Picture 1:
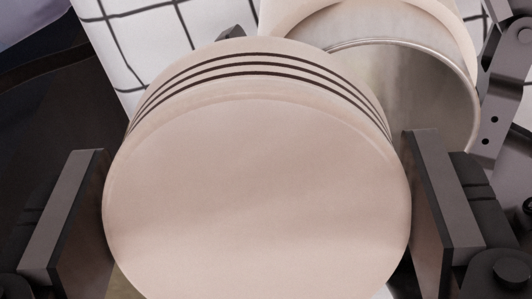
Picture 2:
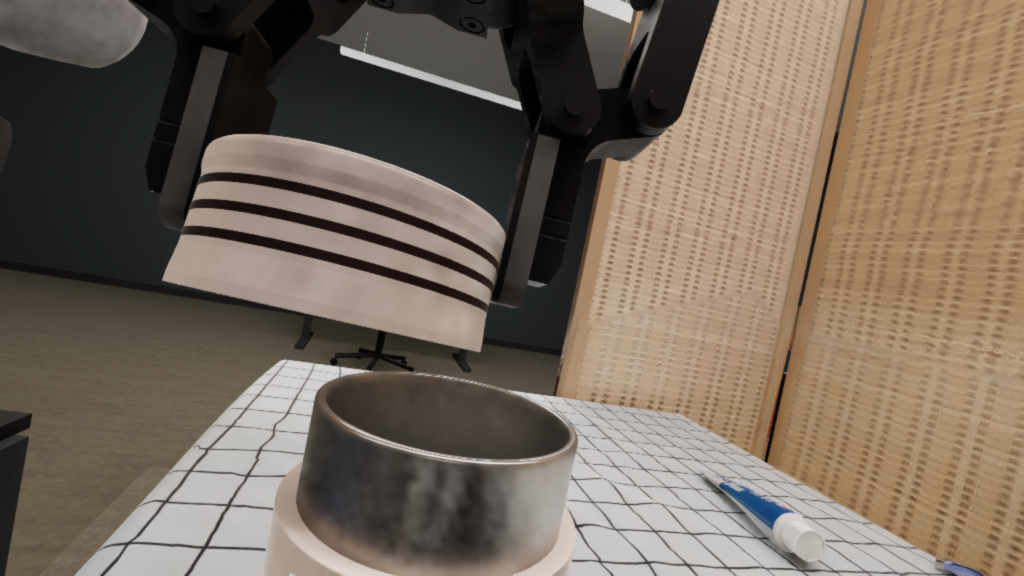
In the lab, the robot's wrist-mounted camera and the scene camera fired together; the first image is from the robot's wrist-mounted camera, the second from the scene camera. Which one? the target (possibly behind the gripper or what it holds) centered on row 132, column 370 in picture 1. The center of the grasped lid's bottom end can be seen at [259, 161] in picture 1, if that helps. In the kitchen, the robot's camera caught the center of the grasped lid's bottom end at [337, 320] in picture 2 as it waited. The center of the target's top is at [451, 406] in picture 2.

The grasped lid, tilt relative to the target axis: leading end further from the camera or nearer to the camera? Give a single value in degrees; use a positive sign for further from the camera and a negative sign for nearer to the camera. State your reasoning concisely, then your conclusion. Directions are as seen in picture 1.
If it were straight, the grasped lid would be seen about 41° from end-on
It's seen about 32° from end-on
Its rear end leans 41 - 32 = 9° nearer to the camera, so its leading end points further from the camera
Final answer: 9
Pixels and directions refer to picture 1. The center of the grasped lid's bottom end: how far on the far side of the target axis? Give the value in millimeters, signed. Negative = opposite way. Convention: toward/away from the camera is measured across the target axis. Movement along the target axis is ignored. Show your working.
Picture 1: leading end at [259, 161], target at [370, 132]
Picture 2: leading end at [337, 320], target at [451, 406]
Let g be the gap along the axis, d the offset away from picture 1's camera, and s the offset to the right in picture 1
s ≈ -27.7 mm
In picture 1 it looks 2.8 mm out along the axis: 0.63 g + 0.77 d + 0.11 s = 2.8
In picture 2 it looks 13.4 mm out along the axis: 0.96 g - 0.28 d + 0.01 s = 13.4
Solving: g = 13.3 mm, d = -3.3 mm
Final answer: -3.3
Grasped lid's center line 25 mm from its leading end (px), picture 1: [256, 225]
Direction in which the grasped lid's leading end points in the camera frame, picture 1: [0.01, -0.51, 0.86]
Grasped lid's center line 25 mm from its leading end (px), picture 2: [367, 210]
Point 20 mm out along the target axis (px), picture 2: [470, 315]
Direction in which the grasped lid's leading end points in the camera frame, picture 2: [-0.22, 0.97, -0.14]
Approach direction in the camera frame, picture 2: [-0.20, 0.98, 0.03]
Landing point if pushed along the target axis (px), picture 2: [325, 379]
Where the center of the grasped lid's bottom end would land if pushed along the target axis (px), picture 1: [261, 127]
